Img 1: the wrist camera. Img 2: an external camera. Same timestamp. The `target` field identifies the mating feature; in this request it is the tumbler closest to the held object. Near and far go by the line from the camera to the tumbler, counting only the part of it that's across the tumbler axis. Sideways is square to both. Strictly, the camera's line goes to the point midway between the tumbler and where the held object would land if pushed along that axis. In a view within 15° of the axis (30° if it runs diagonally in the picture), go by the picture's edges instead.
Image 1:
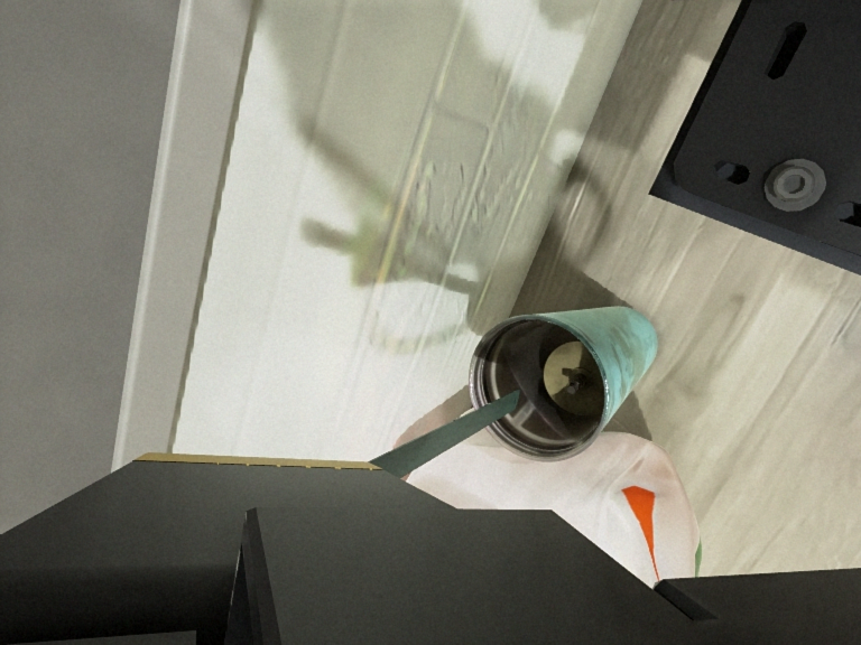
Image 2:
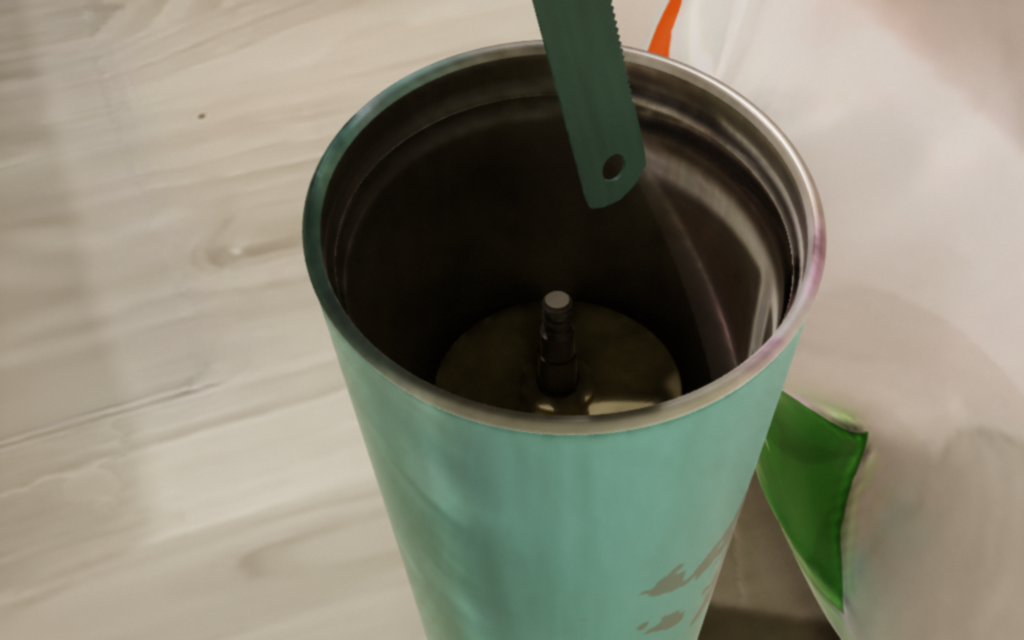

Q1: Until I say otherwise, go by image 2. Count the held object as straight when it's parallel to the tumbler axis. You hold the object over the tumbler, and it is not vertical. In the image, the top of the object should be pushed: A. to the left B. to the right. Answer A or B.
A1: B

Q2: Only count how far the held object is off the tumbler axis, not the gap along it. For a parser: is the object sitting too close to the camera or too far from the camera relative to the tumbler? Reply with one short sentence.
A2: It is too close to the camera.

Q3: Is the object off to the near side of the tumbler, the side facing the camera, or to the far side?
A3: near

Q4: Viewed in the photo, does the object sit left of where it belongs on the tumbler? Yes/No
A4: No
